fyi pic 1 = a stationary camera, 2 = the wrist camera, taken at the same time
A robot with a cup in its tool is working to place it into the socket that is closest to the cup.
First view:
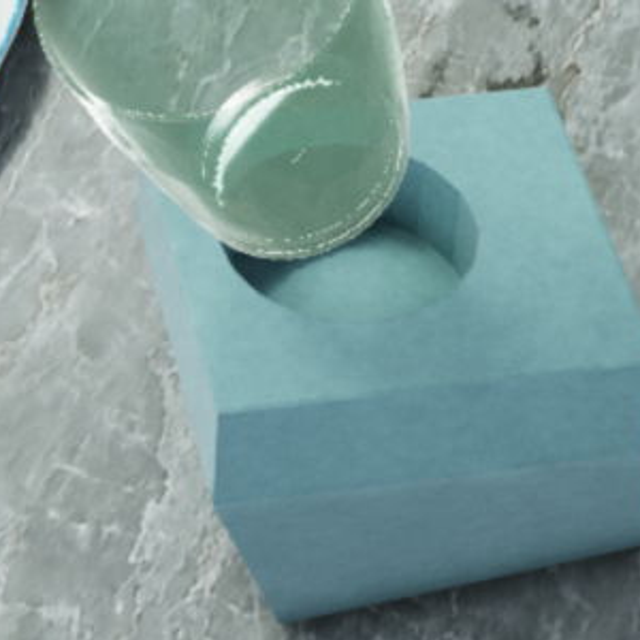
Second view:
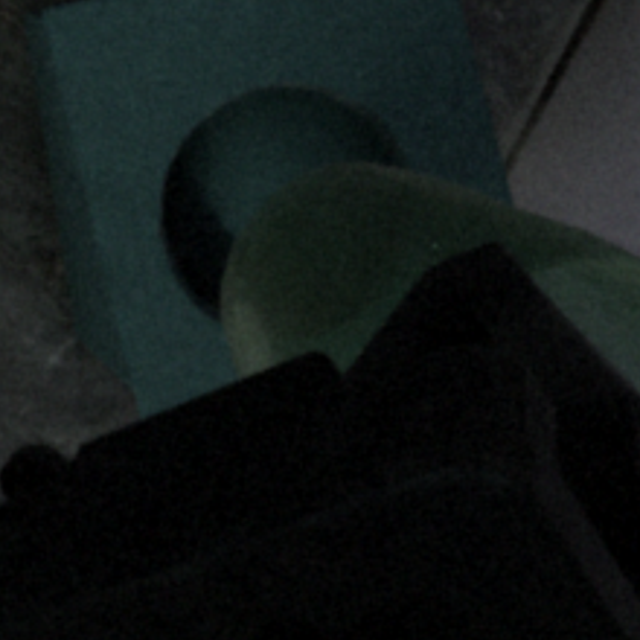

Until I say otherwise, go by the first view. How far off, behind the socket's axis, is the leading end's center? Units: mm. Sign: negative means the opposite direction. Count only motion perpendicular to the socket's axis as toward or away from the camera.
-9
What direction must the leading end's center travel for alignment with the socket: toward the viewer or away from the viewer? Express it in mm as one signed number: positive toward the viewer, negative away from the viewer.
-9
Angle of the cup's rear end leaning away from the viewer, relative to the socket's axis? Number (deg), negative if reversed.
-20
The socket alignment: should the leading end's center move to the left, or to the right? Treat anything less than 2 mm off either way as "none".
Right
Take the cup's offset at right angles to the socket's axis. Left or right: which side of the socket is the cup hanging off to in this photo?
left
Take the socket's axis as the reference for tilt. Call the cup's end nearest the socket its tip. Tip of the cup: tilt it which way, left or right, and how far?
17° to the left
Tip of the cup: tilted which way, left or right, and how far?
17° to the right
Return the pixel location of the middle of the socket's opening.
(348, 229)
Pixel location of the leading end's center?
(299, 159)
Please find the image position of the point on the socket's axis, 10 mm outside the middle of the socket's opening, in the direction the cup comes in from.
(350, 202)
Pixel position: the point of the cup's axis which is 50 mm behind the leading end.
(246, 61)
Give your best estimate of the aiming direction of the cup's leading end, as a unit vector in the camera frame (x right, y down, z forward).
[0.27, 0.44, 0.86]
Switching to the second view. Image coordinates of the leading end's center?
(334, 274)
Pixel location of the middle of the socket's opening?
(291, 209)
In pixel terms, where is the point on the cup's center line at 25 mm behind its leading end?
(380, 316)
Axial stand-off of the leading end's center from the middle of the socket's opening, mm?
31 mm
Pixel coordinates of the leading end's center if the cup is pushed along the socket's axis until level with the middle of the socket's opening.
(322, 262)
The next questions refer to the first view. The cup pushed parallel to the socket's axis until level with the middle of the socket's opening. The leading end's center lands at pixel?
(292, 247)
